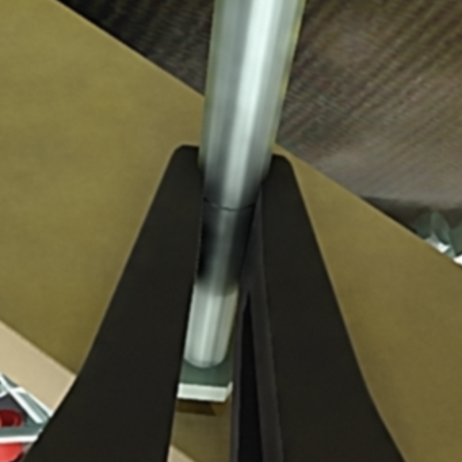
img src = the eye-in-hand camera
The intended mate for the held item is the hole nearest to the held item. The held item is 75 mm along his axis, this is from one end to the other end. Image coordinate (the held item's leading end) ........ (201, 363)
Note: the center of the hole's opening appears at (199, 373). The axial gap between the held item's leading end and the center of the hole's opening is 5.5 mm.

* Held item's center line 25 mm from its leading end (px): (216, 271)
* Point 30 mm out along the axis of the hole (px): (227, 303)
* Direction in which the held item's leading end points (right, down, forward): [-0.11, 0.58, 0.81]
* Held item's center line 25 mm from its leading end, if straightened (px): (224, 302)
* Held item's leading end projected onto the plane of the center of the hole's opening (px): (197, 373)
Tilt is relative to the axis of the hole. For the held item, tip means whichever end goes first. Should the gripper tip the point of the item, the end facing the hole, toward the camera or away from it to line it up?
Away from it
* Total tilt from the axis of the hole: 11°
